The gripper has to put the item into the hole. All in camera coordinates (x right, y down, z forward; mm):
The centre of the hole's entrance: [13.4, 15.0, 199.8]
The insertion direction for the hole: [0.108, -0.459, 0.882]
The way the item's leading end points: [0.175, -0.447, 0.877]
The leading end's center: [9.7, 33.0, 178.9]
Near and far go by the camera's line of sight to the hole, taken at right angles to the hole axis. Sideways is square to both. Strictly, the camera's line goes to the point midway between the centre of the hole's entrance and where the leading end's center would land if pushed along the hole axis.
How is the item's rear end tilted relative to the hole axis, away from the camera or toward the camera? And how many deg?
0°
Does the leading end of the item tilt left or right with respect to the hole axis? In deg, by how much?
Right, 4°
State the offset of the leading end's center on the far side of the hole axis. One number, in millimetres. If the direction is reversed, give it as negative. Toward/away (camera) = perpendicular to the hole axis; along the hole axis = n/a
6.3
